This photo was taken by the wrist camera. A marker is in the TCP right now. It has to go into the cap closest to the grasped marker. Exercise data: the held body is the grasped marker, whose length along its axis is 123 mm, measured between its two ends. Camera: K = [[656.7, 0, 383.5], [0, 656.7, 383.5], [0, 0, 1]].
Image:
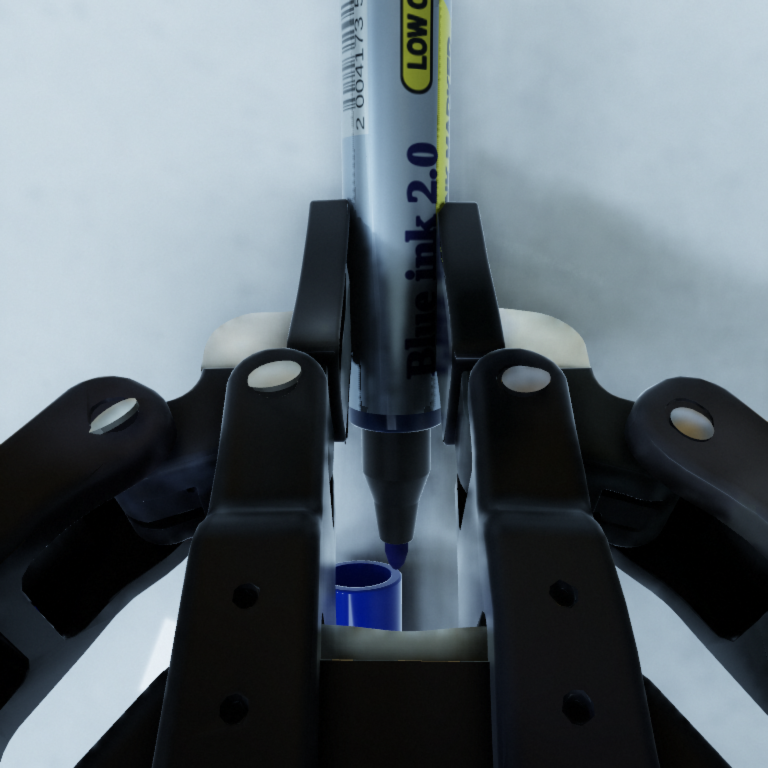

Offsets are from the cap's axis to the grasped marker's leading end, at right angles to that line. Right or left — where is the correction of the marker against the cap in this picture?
Left
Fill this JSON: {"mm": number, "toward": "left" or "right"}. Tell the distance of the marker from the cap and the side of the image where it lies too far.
{"mm": 8, "toward": "right"}
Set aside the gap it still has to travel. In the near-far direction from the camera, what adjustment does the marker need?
Move it farther from the camera.
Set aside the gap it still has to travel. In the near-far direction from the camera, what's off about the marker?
It's too near the camera.
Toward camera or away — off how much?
4 mm toward the camera.
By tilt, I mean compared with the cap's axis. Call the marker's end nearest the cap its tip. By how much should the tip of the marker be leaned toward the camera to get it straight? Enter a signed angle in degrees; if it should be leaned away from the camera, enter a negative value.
10°
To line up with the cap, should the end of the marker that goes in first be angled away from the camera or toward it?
toward
